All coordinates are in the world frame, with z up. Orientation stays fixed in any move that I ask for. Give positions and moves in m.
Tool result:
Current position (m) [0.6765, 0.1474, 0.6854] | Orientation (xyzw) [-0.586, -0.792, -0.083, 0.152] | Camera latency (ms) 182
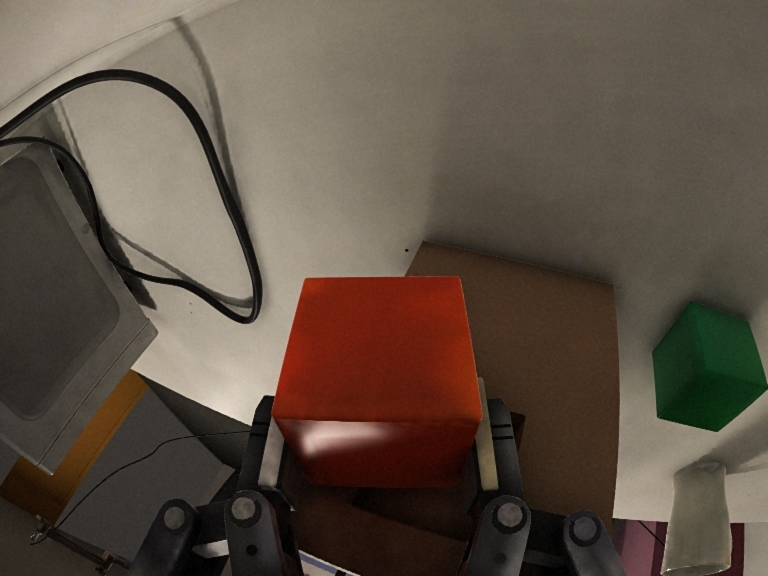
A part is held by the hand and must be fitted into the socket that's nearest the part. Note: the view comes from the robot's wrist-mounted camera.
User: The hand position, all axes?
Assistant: [0.6765, 0.1474, 0.6854]

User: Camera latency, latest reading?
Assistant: 182 ms
